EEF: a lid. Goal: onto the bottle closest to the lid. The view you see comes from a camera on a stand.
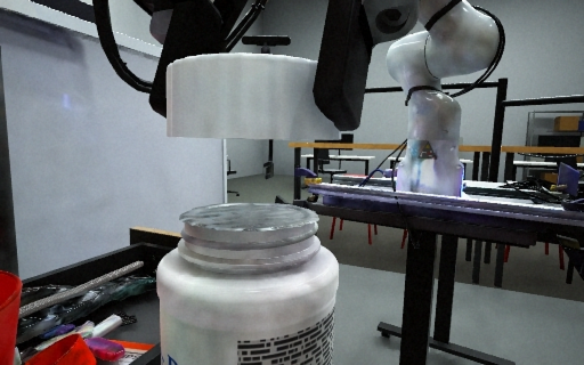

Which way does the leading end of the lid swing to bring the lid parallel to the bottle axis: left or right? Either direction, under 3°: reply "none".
none
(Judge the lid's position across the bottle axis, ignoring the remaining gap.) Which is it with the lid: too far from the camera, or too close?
Too far from the camera, 4.9 mm.
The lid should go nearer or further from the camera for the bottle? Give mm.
Nearer, 4.9 mm.
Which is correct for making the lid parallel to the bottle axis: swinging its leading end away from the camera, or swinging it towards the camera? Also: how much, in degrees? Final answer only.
Towards, 1°
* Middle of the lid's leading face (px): (256, 137)
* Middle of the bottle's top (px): (251, 212)
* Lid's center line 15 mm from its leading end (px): (256, 87)
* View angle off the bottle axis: 78°
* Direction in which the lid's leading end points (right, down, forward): [-0.02, 0.99, 0.14]
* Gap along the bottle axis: 22.0 mm
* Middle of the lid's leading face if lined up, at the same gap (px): (251, 137)
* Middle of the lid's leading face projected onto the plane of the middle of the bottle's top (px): (255, 208)
